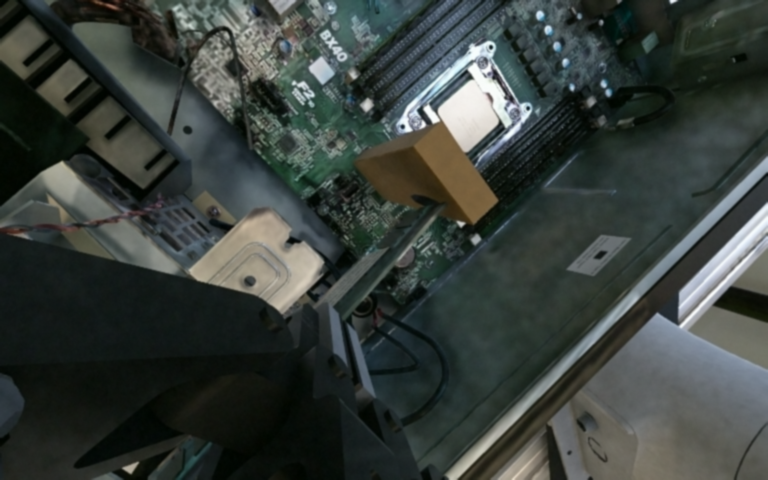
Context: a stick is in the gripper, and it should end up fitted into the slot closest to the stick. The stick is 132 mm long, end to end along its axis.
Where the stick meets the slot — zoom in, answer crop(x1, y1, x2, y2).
crop(320, 150, 520, 350)
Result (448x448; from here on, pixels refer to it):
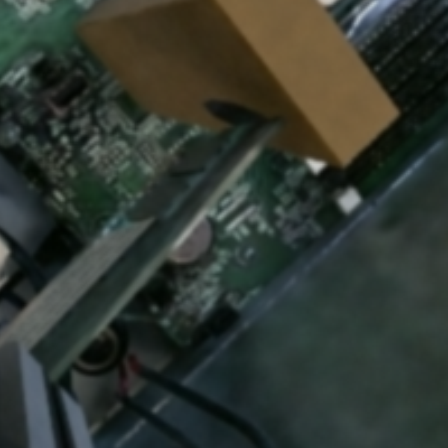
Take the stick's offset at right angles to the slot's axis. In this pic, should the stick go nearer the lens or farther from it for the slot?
Farther
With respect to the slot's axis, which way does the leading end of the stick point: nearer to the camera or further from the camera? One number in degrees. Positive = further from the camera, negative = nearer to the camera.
20
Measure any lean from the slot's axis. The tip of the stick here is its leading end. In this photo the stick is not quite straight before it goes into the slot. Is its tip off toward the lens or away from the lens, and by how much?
Away from the lens, 20°
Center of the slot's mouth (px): [234, 115]
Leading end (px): [233, 129]
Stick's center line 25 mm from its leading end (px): [151, 217]
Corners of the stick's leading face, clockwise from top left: [188, 136], [282, 115], [287, 121], [192, 142]
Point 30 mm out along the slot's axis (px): [135, 208]
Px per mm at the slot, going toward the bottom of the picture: 4.6
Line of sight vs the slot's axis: 77°
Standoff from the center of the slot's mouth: 7 mm
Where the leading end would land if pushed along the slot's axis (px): [257, 106]
